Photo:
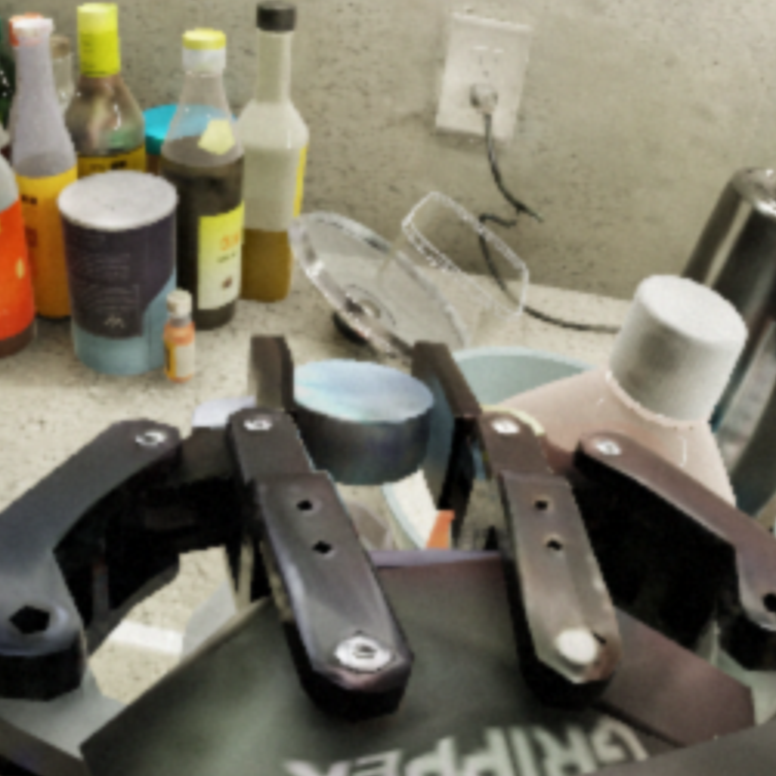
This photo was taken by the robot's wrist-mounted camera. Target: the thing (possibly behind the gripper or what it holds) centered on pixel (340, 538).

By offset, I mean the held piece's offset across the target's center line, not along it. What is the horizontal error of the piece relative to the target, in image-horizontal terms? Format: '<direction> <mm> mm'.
left 2.5 mm
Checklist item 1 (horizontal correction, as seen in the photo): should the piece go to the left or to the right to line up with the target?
Right
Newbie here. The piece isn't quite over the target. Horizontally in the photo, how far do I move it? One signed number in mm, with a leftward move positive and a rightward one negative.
-2.5 mm
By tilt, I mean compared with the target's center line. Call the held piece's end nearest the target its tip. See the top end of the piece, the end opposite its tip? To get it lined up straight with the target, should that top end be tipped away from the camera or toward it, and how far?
Toward the camera, 18 degrees.
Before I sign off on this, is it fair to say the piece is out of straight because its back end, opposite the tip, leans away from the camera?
Yes
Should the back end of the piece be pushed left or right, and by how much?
Right, 4°
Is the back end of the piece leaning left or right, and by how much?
Left, 4°
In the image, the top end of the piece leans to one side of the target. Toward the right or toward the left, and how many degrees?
Toward the left, 4°
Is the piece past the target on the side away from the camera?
Yes
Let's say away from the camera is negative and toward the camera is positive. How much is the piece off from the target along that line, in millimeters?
-1.8 mm
